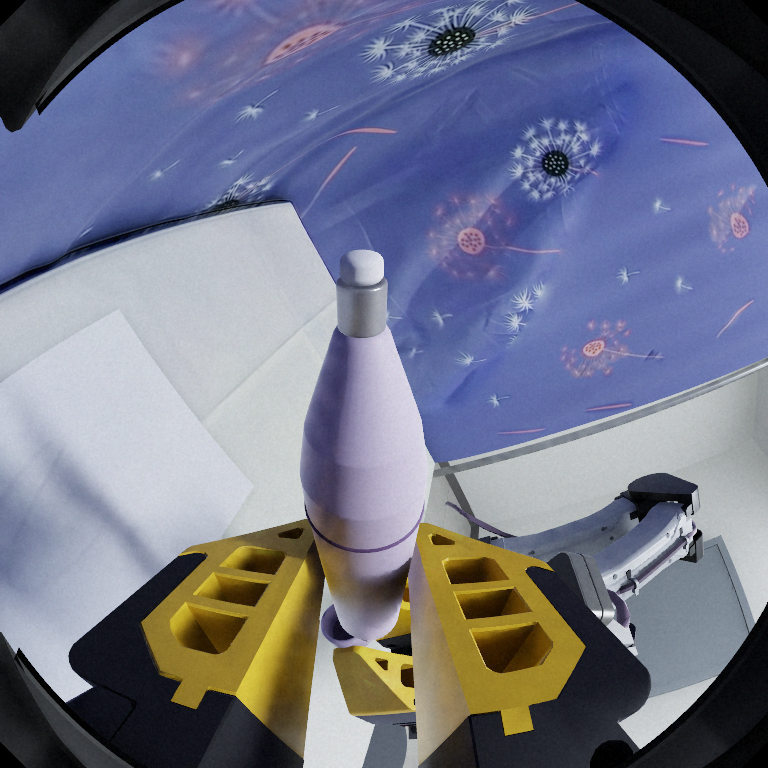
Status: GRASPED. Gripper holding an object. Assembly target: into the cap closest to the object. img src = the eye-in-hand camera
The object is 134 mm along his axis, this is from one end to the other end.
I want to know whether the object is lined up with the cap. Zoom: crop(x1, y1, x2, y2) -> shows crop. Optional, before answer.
crop(260, 500, 460, 700)
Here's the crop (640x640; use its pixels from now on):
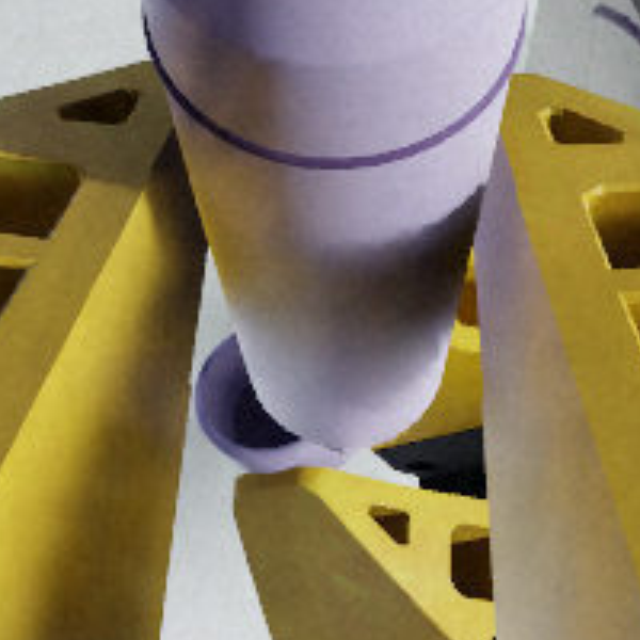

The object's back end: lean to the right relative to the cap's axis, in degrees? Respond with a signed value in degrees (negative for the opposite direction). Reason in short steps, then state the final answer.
Leading end at x=346, y=391
50 mm back along its center line: x=341, y=250
If it were straight, that would be at x=193, y=193
The difference has a component of 145.9 px to the right
At about 10.89 px/mm, that's 145.9 / 10.89 = 13.4 mm
Its back end leans asin(13.4 / 50) = 16° that way, so its leading end points to the left
So: 16

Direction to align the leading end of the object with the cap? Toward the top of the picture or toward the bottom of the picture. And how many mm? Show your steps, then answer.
Leading end at x=346, y=391, cap at x=267, y=386
Gap along the axis ≈ 5.1 mm
Pushed straight in, it lands at x=358, y=405
Its miss has a component of 23.6 px toward the bottom of the picture
Scale that way ≈ 6.87 px/mm
Offset = 23.6 / 6.87 = 3.4 mm
So: 3.4 mm up

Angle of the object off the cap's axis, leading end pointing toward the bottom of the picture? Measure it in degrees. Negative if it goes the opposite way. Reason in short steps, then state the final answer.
Leading end at x=346, y=391
50 mm back along its center line: x=341, y=250
If it were straight, that would be at x=193, y=193
The difference has a component of 57.5 px toward the bottom of the picture
At about 9.59 px/mm, that's 57.5 / 9.59 = 6.0 mm
Its back end leans asin(6.0 / 50) = 7° that way, so its leading end points toward the top of the picture
So: -7

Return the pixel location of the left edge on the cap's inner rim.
x=200, y=388

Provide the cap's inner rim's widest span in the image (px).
138

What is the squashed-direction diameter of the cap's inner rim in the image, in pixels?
119

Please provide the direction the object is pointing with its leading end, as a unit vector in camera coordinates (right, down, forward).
[-0.03, 0.79, 0.61]

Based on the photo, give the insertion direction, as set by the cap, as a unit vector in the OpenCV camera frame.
[0.24, 0.83, 0.50]

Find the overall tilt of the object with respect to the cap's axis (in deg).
17
